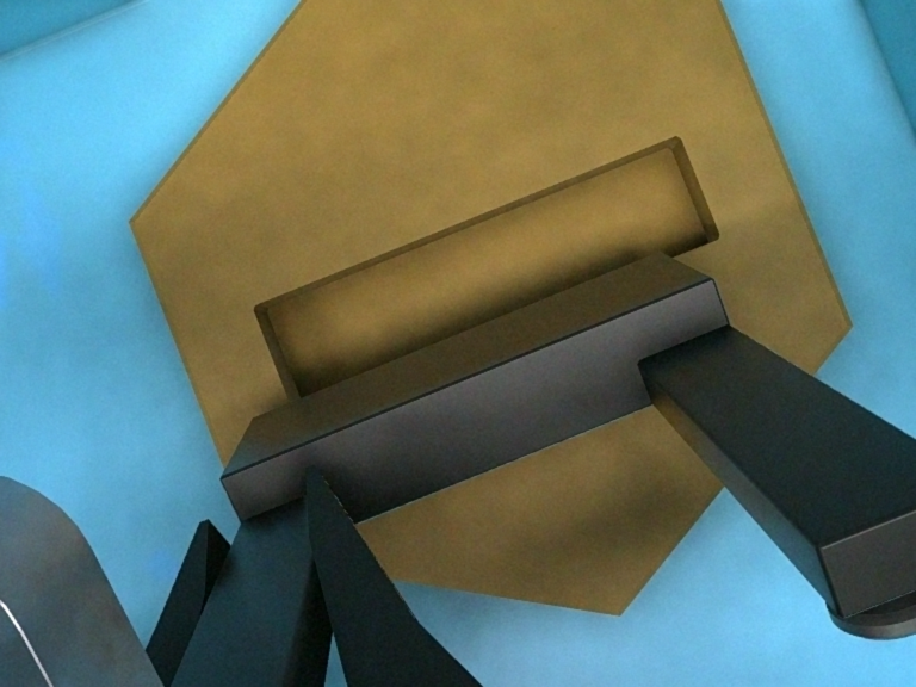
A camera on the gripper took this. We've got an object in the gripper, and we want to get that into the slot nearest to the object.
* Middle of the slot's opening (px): [483, 272]

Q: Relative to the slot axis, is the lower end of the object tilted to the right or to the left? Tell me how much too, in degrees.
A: Left, 5°

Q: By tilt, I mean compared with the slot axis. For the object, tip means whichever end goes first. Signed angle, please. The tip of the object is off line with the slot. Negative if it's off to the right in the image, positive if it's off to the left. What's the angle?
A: 5°
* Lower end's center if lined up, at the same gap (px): [483, 271]
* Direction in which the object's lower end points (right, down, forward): [-0.05, -0.21, 0.98]
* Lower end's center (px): [470, 372]
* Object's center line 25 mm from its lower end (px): [478, 408]

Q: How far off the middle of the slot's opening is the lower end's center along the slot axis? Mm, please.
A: Can't tell exactly from nearly end-on: roughly 0 to 21 mm. A side view would help.
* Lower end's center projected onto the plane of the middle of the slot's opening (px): [470, 372]

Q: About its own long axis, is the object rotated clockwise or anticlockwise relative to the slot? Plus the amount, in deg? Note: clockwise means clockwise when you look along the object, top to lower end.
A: Anticlockwise, 1°

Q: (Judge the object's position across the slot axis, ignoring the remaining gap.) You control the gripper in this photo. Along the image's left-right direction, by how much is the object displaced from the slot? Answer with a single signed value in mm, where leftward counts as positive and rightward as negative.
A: +2.5 mm

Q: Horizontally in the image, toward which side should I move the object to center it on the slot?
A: The right.

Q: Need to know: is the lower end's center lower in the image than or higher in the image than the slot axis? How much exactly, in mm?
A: Lower, 19.4 mm

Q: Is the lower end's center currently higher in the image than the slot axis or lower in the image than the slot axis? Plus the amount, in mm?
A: Lower, 19.4 mm

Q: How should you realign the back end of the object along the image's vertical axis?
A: Tilt it up
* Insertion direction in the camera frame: [0.05, 0.01, 1.00]
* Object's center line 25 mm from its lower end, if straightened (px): [464, 375]
